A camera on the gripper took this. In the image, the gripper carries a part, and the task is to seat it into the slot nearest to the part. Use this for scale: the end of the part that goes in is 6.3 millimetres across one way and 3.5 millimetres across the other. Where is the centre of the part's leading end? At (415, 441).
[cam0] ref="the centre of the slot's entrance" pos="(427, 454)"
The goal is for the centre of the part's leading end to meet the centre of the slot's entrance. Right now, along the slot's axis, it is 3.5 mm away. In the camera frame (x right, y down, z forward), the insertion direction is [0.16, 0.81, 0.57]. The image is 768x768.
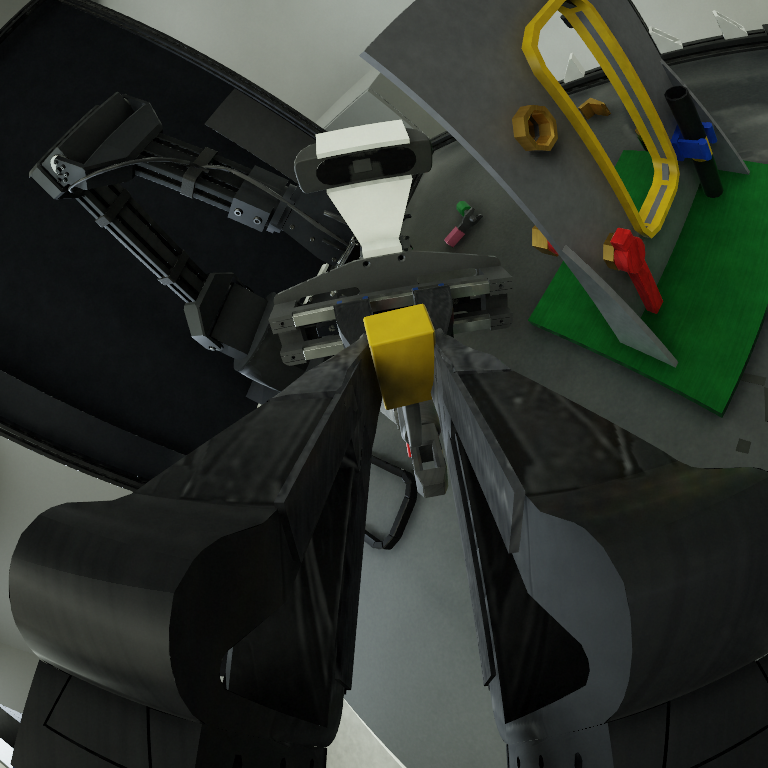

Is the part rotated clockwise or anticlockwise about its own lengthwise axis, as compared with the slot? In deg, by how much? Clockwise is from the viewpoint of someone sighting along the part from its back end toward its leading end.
anticlockwise, 4 deg

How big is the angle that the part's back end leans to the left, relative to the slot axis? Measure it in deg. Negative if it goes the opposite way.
-1

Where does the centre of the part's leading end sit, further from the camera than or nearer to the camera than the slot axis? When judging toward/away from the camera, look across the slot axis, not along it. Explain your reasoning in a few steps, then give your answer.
Leading end at (415, 441), slot at (427, 454)
Gap along the axis ≈ 3.5 mm
Pushed straight in, it lands at (416, 449)
Its miss has a component of 6.3 px further from the camera
Scale that way ≈ 2.47 px/mm
Offset = 6.3 / 2.47 = 2.6 mm
Answer: further

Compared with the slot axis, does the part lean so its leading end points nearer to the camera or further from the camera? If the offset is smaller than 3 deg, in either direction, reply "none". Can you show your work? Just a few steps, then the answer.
If it were straight, the part would be seen about 46° from end-on
It's seen about 27° from end-on
Its back end leans 46 - 27 = 19° nearer to the camera, so its leading end points further from the camera
Answer: further

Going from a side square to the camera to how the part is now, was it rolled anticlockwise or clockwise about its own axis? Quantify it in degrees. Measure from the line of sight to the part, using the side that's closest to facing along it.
anticlockwise, 6 deg

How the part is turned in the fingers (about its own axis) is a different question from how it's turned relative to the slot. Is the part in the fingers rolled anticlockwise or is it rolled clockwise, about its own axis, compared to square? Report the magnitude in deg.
anticlockwise, 11 deg
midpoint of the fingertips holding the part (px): (405, 367)
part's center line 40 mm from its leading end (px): (402, 350)
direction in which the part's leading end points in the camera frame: [0.13, 0.57, 0.81]
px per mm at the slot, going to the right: 3.5
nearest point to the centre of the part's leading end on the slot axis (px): (426, 445)
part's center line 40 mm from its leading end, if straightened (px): (394, 311)
